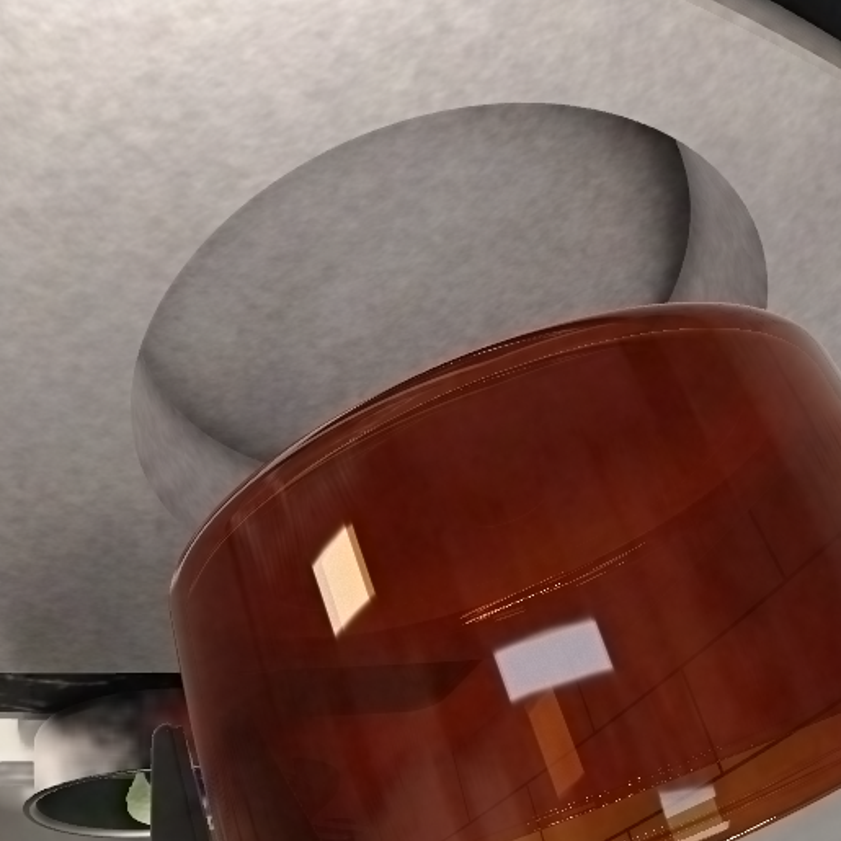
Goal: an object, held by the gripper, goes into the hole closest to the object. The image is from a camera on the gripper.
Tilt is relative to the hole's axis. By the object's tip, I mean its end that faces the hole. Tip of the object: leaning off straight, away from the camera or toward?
Toward

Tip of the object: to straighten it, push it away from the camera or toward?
Away

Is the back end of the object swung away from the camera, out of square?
Yes
